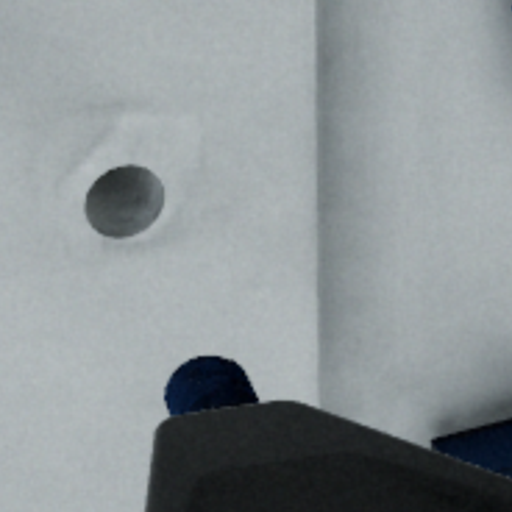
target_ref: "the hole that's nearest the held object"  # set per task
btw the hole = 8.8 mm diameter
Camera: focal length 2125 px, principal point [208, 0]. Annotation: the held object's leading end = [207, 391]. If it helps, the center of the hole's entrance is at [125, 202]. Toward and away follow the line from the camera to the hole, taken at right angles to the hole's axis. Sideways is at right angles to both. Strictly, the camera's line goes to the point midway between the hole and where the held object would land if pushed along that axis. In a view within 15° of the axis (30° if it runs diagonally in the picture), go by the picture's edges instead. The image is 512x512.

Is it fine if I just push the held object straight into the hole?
Not yet. Swing the held object's back end 2° right and 9° to the far side, pivoting on its leading end. Shift the held object 1.4 mm right and 2.1 mm to the far side. Then guide it straight in.
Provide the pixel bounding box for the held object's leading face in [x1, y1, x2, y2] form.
[164, 352, 250, 430]
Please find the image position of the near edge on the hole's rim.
[109, 171]
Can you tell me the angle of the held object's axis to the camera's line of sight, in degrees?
30°
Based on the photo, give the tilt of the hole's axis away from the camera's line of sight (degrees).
33°
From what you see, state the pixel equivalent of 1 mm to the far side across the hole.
7.7
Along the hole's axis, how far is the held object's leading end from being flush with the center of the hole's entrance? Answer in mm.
38.7 mm
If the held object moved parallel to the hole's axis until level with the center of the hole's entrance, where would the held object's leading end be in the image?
[106, 193]
